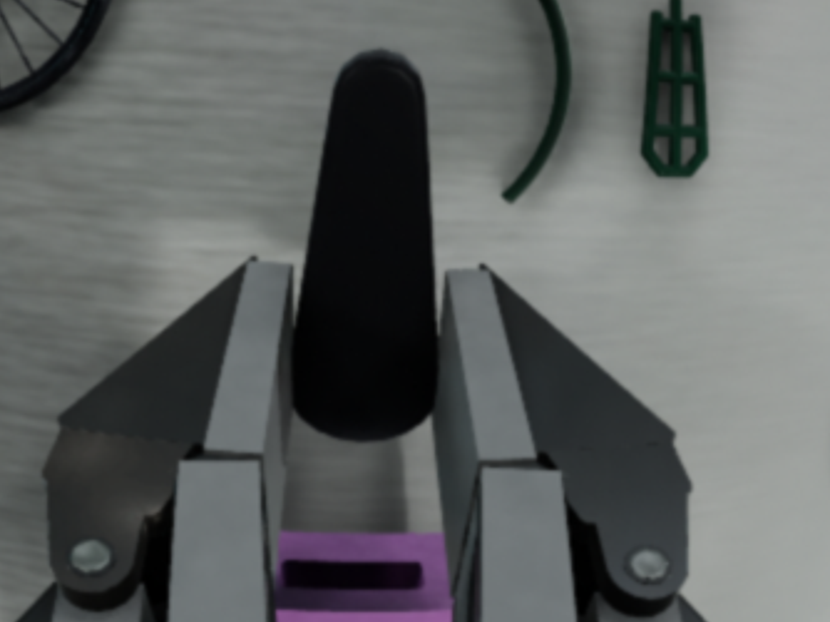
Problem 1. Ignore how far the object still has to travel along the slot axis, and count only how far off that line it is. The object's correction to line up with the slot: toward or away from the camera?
Toward
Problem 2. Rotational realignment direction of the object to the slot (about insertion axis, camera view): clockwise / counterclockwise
counterclockwise
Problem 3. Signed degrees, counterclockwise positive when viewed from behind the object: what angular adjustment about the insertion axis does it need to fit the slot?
+2
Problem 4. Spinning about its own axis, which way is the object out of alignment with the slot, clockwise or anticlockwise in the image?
It's out clockwise.
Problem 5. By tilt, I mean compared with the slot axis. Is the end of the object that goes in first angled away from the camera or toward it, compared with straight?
away
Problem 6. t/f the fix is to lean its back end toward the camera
false
